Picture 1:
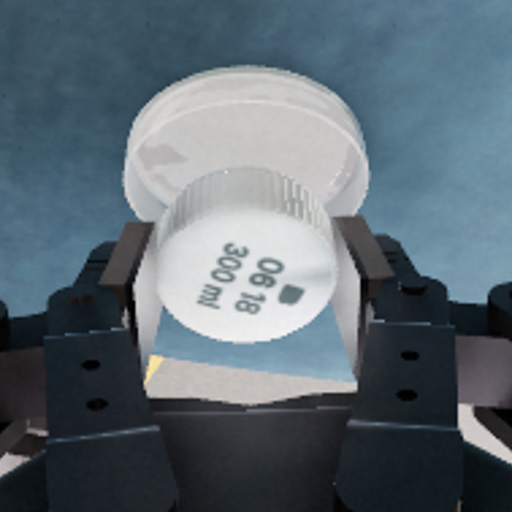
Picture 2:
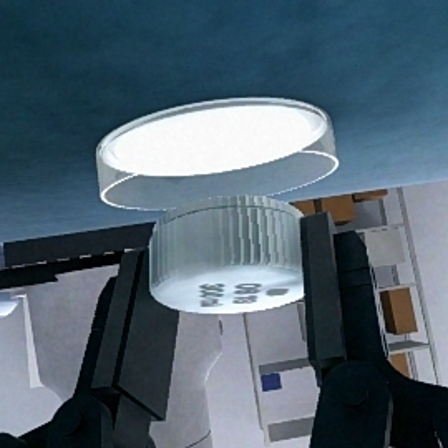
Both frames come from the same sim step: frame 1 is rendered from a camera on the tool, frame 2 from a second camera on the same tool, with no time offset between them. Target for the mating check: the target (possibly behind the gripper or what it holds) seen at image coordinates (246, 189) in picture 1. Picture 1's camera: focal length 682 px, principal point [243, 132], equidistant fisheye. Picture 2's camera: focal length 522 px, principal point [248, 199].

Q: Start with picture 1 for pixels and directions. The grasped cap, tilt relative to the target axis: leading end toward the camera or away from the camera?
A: Away
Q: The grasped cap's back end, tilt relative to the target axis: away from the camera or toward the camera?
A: Toward
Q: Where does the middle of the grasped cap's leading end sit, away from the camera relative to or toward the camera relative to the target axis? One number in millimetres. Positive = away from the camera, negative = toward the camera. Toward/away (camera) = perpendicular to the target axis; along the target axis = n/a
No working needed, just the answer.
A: 3.4
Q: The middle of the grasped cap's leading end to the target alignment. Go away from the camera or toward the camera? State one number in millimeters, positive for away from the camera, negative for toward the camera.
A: -3.4
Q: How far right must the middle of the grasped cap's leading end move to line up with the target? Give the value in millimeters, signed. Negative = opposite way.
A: 0.6
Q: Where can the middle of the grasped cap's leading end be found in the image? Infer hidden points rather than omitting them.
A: [244, 234]
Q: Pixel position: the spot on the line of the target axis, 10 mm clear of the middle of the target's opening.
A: [247, 222]
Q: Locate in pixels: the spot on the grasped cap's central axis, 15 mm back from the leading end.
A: [246, 275]
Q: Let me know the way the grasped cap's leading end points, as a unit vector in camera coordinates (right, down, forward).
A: [-0.02, -0.49, 0.87]
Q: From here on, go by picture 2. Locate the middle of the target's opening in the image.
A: [221, 184]
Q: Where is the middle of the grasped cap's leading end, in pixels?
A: [230, 228]
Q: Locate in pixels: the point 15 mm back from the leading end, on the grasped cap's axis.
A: [233, 284]
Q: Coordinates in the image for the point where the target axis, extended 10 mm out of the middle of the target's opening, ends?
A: [227, 223]
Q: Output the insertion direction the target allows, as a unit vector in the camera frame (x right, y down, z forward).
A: [-0.15, -0.97, 0.17]
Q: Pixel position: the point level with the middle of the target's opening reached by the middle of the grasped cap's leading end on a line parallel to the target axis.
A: [224, 187]
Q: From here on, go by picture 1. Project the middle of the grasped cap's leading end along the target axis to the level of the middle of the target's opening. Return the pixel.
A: [244, 198]
